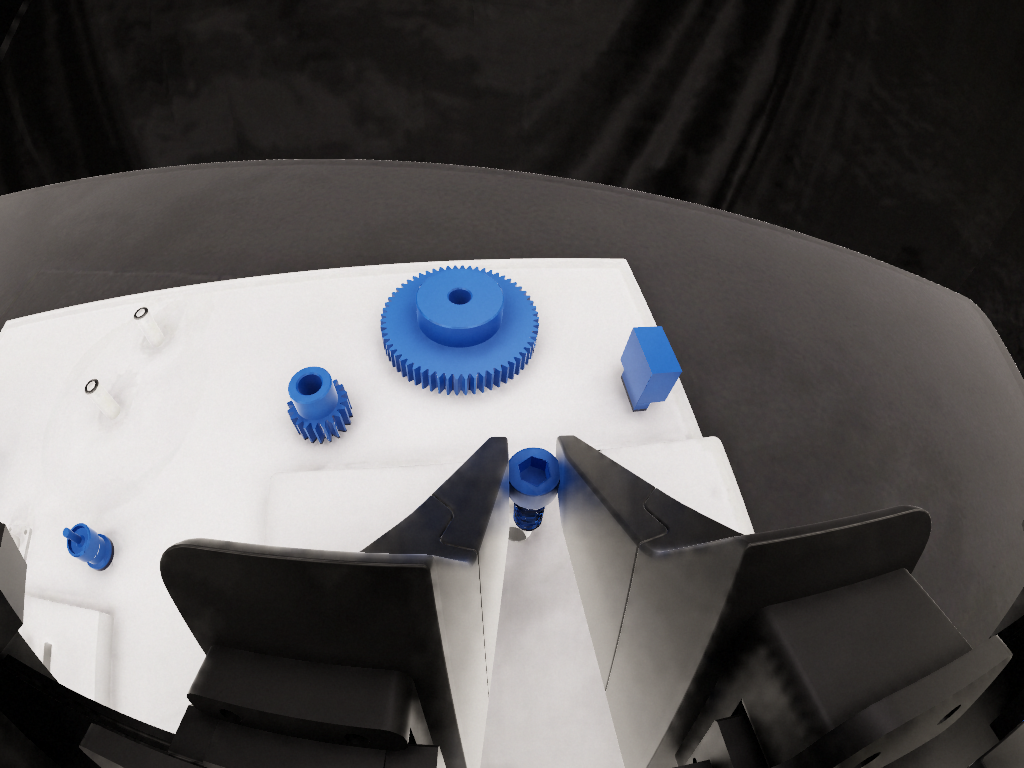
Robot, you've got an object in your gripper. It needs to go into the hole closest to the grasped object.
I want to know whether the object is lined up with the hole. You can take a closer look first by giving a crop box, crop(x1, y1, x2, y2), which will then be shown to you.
crop(450, 460, 560, 570)
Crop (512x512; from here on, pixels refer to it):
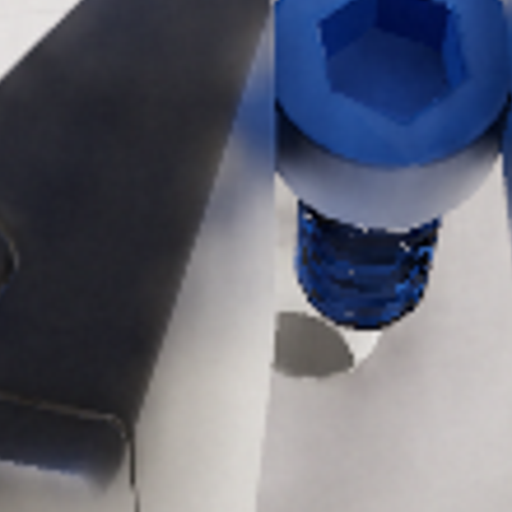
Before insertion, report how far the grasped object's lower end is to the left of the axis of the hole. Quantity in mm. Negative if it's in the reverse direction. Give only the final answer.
-2
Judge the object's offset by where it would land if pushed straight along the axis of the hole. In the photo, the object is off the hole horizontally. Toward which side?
The right side
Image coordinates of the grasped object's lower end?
[362, 268]
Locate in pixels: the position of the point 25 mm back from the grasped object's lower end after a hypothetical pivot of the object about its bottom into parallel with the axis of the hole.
[421, 89]
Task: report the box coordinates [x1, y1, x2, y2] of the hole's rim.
[237, 240, 382, 377]
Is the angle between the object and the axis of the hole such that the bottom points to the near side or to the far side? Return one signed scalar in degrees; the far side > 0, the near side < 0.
-1
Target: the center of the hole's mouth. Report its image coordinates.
[309, 308]
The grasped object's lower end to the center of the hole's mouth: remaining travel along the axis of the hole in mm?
7 mm
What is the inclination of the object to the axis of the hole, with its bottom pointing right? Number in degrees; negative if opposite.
+4
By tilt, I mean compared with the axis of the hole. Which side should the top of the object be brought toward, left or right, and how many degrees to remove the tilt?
Right, 4°
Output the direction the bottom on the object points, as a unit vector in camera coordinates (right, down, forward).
[-0.02, 0.62, 0.78]
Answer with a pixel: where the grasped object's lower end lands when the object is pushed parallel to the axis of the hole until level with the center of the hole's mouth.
[348, 309]
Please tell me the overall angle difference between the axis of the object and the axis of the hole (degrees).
4 degrees
